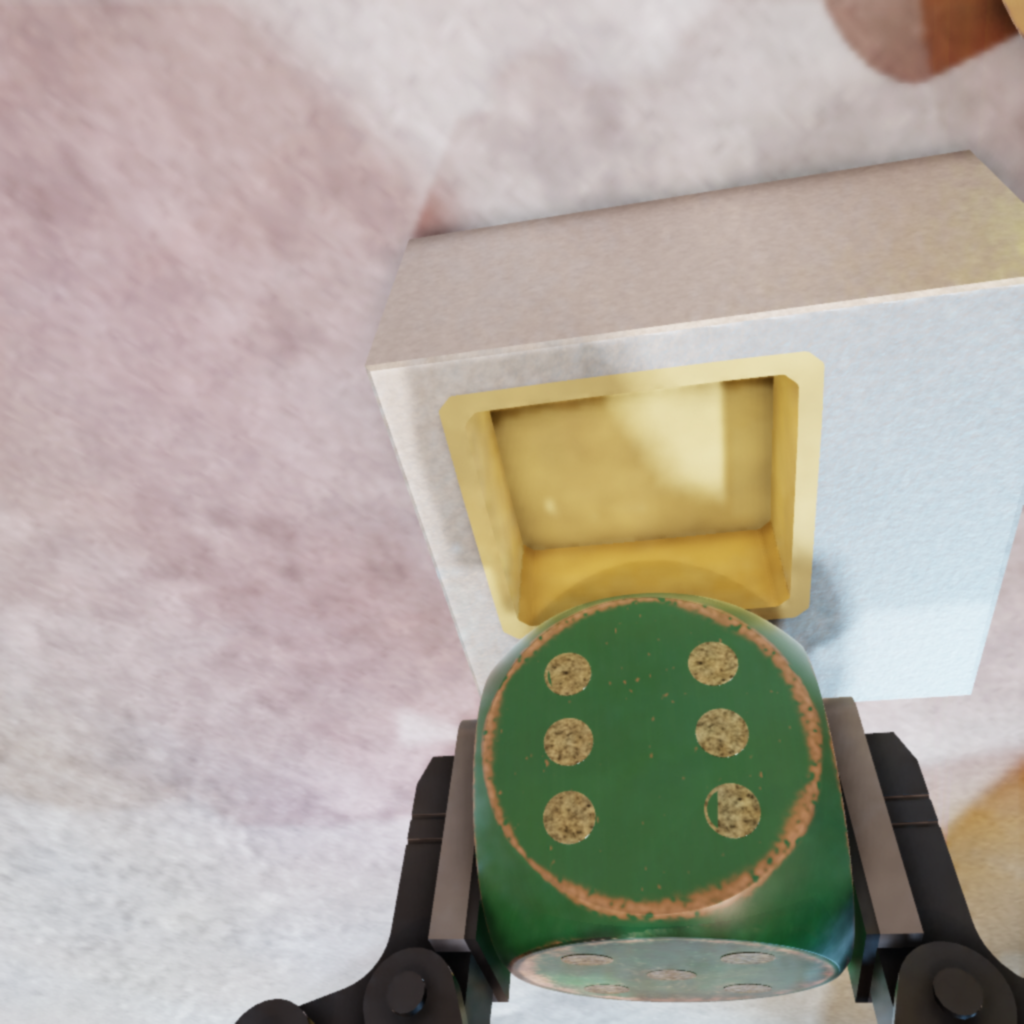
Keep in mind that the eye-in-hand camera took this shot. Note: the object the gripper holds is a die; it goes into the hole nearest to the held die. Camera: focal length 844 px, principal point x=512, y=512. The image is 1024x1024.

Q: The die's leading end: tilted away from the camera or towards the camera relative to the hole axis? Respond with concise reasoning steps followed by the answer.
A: If it were straight, the die would be seen about 52° from end-on
It's seen about 62° from end-on
Its tail end leans 62 - 52 = 10° away from the camera, so its leading end points towards the camera
Final answer: towards
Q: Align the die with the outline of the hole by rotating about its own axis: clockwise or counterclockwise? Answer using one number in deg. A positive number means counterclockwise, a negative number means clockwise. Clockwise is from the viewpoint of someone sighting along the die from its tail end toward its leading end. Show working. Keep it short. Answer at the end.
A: Across its leading end, its midline runs from x=514, y=672 to x=788, y=652
Matched to the hole, that would run from x=514, y=671 to x=788, y=653
So it's rolled about 1° counterclockwise
Final answer: -1
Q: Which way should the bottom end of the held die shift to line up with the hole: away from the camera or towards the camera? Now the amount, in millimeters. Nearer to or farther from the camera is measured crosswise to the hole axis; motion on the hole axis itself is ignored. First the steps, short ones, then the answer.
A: Leading end at x=647, y=662, hole at x=639, y=517
Gap along the axis ≈ 12.9 mm
Pushed straight in, it lands at x=643, y=608
Its miss has a component of 90.3 px away from the camera
Scale that way ≈ 3.92 px/mm
Offset = 90.3 / 3.92 = 23.0 mm
Final answer: 23.0 mm towards
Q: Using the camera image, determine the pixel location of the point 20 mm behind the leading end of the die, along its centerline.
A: x=655, y=772
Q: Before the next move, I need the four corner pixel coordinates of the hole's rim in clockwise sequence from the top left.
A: x=460, y=413, x=800, y=371, x=790, y=606, x=519, y=627
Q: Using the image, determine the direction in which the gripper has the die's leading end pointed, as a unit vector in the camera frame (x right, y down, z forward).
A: [0.03, -0.78, 0.62]
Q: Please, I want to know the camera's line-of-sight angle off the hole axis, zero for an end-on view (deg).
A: 42
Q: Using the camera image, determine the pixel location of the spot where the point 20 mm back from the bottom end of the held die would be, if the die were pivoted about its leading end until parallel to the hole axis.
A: x=655, y=762
